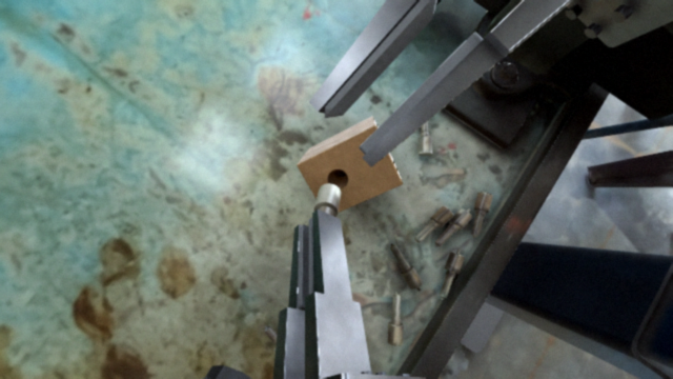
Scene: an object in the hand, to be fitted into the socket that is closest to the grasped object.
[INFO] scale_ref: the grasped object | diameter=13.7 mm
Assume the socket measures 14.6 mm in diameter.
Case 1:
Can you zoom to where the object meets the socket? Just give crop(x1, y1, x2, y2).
crop(280, 130, 390, 240)
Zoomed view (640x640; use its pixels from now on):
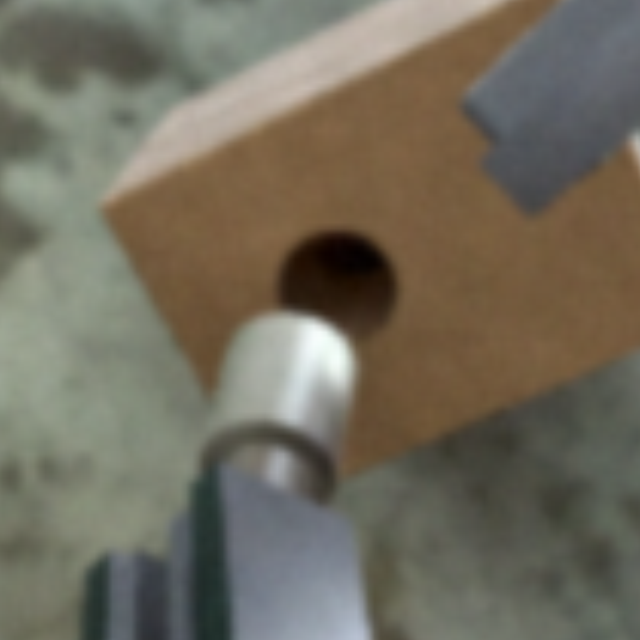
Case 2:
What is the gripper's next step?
Swing the object's rear end 18 degrees toward the camera, pivoting on its leading end. Shift the object 2.9 mm right. Then guide it straight in.
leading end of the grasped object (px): (292, 362)
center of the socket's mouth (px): (337, 289)
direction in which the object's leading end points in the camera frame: [0.12, -0.63, 0.76]
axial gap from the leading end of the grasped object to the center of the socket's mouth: 25.2 mm
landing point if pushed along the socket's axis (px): (313, 284)
